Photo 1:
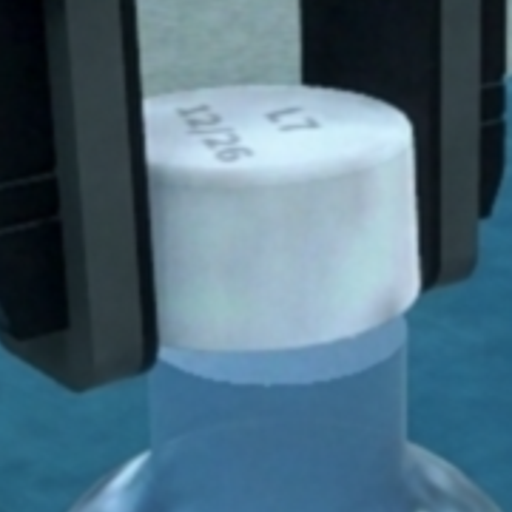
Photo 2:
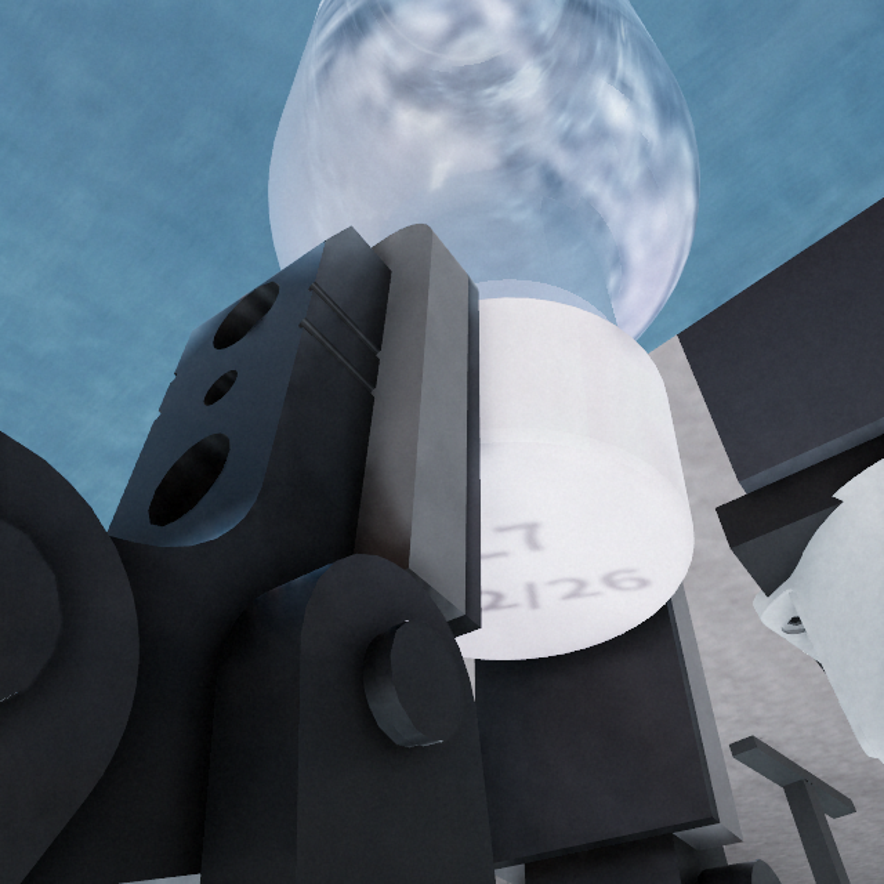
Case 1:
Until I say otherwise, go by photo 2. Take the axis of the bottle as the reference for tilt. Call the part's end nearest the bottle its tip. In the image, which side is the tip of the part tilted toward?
Right
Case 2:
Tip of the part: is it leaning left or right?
Right.
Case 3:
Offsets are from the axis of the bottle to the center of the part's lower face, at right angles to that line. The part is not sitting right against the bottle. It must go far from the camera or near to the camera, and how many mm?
Near to the camera, by 1.8 mm.
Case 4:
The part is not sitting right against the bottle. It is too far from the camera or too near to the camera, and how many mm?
Too far from the camera, by 1.8 mm.
